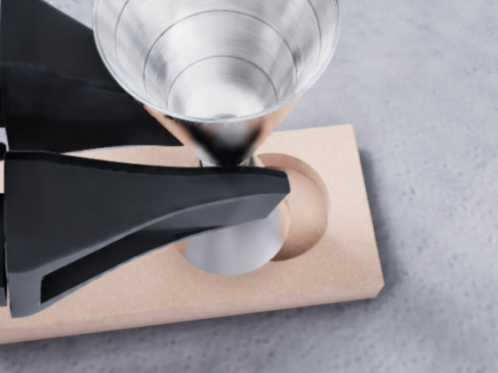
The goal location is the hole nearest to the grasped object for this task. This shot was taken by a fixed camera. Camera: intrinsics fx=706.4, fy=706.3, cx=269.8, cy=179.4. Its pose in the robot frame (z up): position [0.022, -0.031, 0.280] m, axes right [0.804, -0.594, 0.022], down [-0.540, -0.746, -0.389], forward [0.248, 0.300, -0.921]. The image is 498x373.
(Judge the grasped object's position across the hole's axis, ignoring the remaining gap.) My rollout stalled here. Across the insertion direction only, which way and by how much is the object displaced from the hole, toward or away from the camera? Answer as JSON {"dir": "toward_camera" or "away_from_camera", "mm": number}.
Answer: {"dir": "toward_camera", "mm": 16.4}
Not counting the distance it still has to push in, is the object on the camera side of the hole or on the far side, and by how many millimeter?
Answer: On the camera side, 16.4 mm.
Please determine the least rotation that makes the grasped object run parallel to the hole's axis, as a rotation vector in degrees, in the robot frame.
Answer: [0, -1, 0]
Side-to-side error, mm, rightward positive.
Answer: -16.0 mm
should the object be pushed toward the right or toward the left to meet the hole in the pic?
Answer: toward the right
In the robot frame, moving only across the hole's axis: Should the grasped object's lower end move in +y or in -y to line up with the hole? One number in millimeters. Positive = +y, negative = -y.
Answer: 4.0
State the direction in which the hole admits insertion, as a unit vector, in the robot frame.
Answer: [0.00, 0.00, -1.00]
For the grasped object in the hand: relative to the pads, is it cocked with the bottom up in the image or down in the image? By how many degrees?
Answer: 0°
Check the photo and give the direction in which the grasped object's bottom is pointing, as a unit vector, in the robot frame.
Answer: [-0.01, 0.01, -1.00]
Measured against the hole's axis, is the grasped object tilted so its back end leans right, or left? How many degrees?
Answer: Right, 1°
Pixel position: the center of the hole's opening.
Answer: (273, 205)
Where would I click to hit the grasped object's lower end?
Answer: (228, 215)
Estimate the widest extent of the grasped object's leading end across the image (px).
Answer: 123 px
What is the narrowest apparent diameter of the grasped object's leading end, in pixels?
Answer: 115 px
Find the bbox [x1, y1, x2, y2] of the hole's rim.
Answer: [215, 153, 330, 260]
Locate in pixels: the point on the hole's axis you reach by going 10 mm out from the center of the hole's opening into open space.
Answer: (273, 195)
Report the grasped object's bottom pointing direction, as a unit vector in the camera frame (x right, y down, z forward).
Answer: [-0.03, 0.39, 0.92]
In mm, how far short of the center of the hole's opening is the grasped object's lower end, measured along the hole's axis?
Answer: 33.4 mm
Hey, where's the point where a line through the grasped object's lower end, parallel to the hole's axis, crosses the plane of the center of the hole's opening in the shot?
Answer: (231, 245)
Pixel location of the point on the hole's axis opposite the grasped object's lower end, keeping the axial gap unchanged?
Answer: (275, 171)
